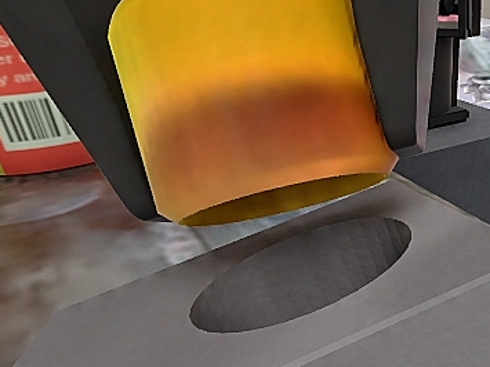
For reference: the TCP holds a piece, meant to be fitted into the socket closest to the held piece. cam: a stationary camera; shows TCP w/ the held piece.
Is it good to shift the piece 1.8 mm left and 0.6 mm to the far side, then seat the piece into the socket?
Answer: No. Swing the piece's tail end 8° left and 19° to the near side, pivoting on its leading end. Then make that move, and slide it straight in.

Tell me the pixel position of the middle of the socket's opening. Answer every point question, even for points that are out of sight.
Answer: (302, 266)

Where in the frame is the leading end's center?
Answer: (288, 201)

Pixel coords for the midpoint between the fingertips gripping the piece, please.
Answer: (293, 185)

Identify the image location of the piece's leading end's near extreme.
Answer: (289, 182)

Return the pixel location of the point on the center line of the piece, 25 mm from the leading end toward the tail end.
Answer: (241, 29)

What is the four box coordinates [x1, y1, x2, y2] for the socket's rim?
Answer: [189, 217, 411, 332]

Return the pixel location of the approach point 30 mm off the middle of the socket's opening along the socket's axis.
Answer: (216, 64)

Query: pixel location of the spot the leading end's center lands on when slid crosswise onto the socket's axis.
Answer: (275, 204)

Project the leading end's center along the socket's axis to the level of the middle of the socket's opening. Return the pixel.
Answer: (313, 262)

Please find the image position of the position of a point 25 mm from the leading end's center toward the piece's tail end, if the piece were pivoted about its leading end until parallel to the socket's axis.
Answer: (211, 17)

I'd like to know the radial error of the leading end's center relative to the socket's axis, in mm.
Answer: 1.9 mm
